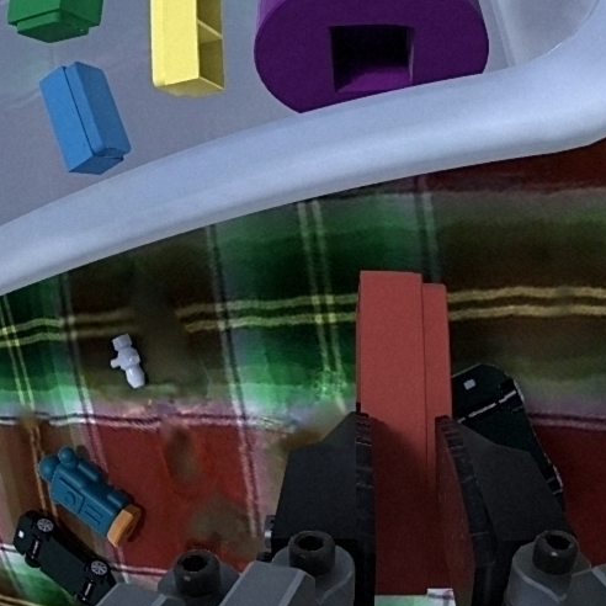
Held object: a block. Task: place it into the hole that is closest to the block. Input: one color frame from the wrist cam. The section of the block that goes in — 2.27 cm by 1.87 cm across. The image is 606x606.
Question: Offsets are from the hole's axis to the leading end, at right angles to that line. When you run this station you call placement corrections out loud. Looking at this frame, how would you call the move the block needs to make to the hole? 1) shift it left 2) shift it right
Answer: 1

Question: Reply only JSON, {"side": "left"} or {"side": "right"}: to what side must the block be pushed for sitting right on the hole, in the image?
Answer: {"side": "left"}

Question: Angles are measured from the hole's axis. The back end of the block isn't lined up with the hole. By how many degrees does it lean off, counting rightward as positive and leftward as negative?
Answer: -2.0°

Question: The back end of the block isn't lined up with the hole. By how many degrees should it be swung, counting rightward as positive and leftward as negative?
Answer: +2.0°

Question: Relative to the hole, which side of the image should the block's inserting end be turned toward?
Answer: Left

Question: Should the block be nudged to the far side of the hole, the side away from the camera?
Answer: No

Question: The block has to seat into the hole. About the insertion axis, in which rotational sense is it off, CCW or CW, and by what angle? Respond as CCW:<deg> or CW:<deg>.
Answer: CW:4.1
